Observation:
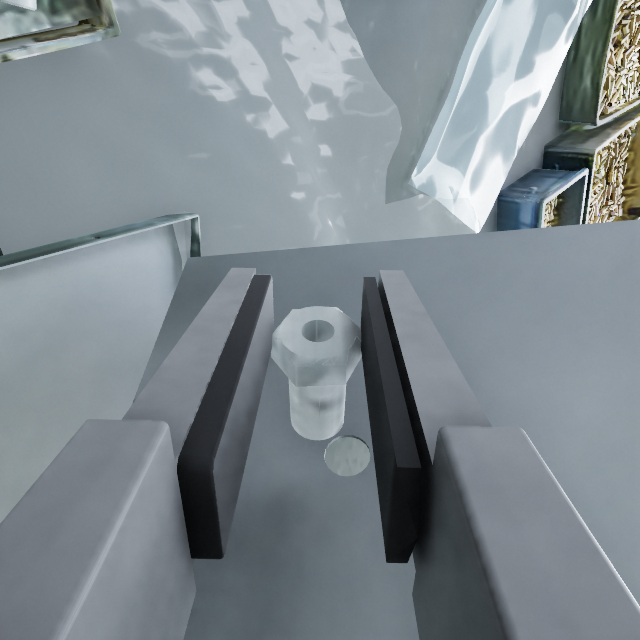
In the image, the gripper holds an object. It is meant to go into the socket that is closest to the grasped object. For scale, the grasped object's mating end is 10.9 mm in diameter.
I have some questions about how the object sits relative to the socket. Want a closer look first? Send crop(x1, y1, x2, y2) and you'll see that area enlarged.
crop(160, 300, 480, 620)
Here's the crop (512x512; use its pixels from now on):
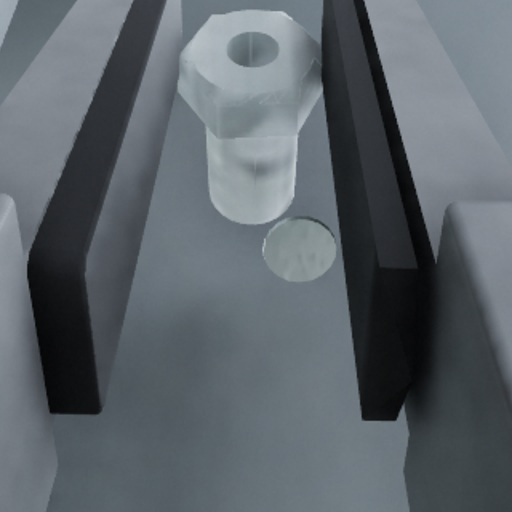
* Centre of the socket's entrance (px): [299, 248]
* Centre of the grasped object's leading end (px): [251, 191]
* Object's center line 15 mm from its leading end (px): [252, 112]
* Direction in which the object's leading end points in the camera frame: [-0.01, 0.76, 0.65]
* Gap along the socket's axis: 22.0 mm
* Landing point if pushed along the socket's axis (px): [268, 277]
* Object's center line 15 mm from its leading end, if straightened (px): [236, 116]
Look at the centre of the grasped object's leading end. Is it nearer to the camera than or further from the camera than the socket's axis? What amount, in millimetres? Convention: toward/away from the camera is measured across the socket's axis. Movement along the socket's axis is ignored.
3.9 mm nearer
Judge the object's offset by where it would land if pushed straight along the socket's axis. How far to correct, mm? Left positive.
-5.4 mm
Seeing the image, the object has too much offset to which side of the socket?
The left
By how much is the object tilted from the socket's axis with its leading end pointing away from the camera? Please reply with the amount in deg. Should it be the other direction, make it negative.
-1
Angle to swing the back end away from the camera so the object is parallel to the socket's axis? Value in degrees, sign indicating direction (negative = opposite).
-1
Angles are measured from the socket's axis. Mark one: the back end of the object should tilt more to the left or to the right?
left
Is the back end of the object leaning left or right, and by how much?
Right, 7°
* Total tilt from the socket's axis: 7°
